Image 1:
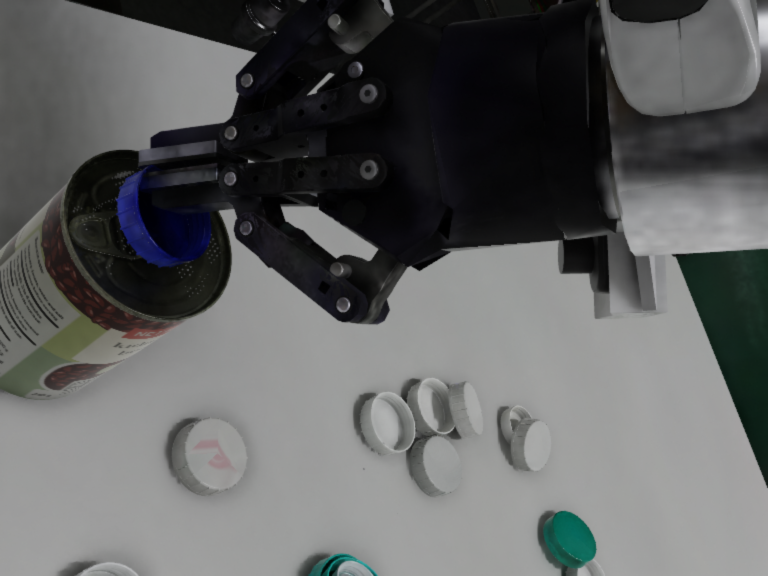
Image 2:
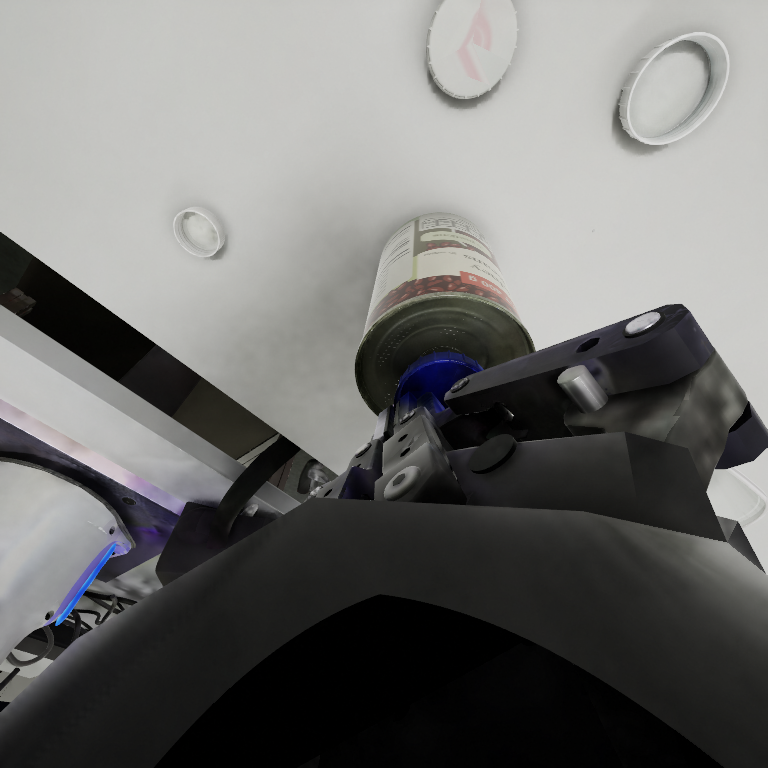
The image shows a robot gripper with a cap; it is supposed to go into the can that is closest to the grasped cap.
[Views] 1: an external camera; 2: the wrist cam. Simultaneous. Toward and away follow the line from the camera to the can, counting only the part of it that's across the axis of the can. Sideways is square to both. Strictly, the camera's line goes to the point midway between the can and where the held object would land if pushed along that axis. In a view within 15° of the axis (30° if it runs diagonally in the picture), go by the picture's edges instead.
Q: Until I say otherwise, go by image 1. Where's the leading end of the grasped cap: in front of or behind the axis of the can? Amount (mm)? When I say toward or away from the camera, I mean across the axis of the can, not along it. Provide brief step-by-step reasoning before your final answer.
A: Image 1: leading end at (154, 220), can at (154, 232)
Image 2: leading end at (444, 394), can at (443, 377)
Let g be the gap along the axis, d the offset away from image 1's camera, and s the offset downward in image 1
s ≈ -3.7 mm
In image 1 it looks 3.2 mm out along the axis: 0.65 g + 0.76 d + 0.01 s = 3.2
In image 2 it looks 7.0 mm out along the axis: 0.62 g - 0.3 d - 0.73 s = 7.0
Solving: g = 6.4 mm, d = -1.2 mm
Final answer: 1.2 mm in front
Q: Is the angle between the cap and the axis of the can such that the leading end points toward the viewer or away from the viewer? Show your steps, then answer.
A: Leading end at (154, 220)
10 mm back along its center line: (172, 213)
If it were straight, that would be at (167, 209)
The difference has a component of 1.8 px away from the viewer
At about 1.92 px/mm, that's 1.8 / 1.92 = 0.9 mm
Its tail end leans asin(0.9 / 10) = 5° that way, so its leading end points toward the viewer
Final answer: toward
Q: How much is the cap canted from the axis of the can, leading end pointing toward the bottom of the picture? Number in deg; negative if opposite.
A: -13
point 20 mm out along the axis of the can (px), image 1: (180, 211)
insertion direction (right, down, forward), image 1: [-0.69, 0.37, 0.62]
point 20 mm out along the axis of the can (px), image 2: (445, 410)
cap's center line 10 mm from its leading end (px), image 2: (444, 406)
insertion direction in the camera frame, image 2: [0.08, -0.63, 0.77]
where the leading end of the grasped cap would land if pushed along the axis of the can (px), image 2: (443, 384)
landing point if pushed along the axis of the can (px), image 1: (145, 227)
